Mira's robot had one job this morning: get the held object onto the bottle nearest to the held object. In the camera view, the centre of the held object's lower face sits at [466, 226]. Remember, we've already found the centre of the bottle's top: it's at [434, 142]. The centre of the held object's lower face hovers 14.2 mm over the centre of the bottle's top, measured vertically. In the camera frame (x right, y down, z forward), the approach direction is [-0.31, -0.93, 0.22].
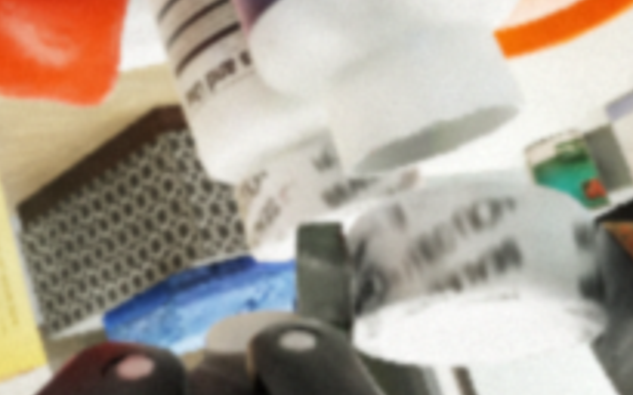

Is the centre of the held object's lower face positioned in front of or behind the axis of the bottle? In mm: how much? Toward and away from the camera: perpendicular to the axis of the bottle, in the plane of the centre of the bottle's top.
Unclear from this view: probably between 5.0 mm in front and 8.0 mm behind. A closer look or another angle would help.
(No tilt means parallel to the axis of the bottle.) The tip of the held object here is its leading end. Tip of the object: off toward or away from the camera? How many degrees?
Away, 16°
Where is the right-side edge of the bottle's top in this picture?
[528, 108]
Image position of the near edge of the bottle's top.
[428, 125]
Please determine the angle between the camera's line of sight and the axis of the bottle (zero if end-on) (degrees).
80°
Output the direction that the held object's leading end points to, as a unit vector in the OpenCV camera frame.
[0.00, -0.91, 0.42]
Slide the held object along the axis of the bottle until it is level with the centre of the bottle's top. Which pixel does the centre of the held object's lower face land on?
[434, 143]
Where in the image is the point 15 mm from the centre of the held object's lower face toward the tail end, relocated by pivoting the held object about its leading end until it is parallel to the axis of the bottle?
[500, 317]
